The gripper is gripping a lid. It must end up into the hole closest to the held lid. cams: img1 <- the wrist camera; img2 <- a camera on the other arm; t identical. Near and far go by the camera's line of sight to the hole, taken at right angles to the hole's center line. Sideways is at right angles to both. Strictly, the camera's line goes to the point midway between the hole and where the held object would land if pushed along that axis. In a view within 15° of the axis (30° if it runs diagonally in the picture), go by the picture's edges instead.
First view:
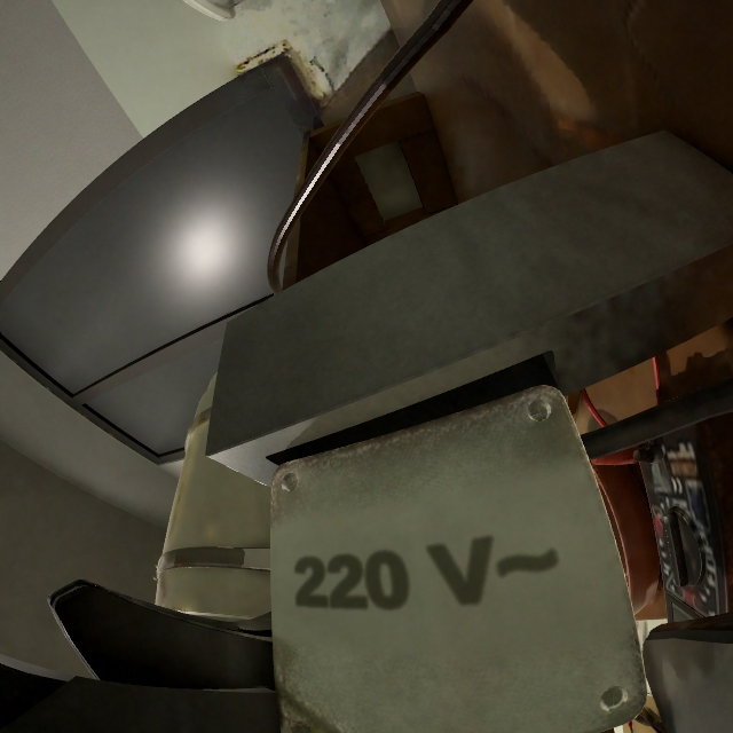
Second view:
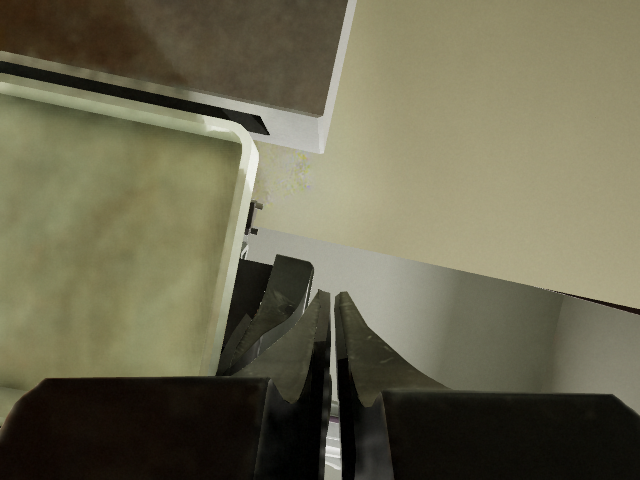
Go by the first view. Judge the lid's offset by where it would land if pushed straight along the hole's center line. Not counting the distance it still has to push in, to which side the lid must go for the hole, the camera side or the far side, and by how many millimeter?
To the camera side, 2.4 mm.
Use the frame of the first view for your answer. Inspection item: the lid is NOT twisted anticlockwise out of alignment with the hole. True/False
True
